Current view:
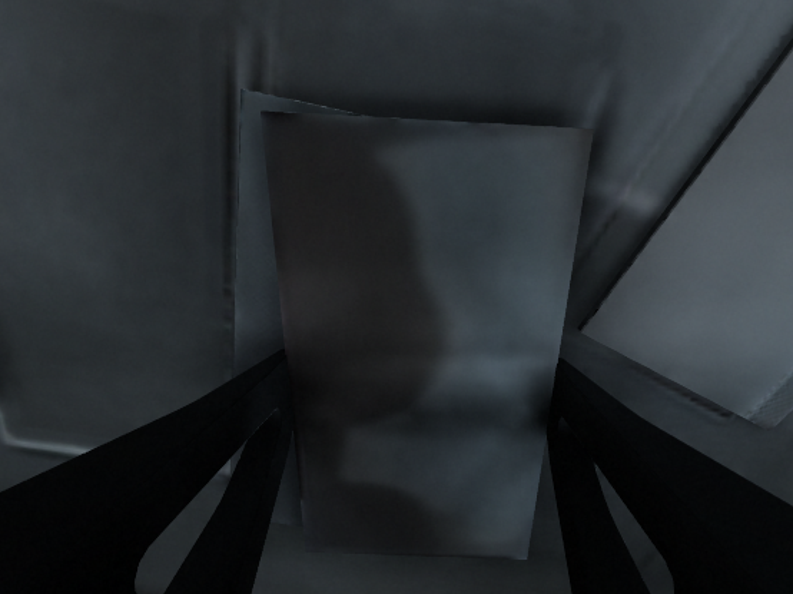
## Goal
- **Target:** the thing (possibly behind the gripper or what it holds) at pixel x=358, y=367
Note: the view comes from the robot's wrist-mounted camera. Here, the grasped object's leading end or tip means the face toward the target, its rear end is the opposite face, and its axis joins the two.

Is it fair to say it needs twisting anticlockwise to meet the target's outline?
No
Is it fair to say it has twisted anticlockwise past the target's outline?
Yes
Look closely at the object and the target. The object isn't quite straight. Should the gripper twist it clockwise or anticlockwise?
clockwise
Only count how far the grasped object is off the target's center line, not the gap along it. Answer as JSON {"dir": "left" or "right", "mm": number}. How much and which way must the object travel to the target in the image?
{"dir": "left", "mm": 15.6}
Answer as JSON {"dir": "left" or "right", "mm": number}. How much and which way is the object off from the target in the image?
{"dir": "right", "mm": 15.6}
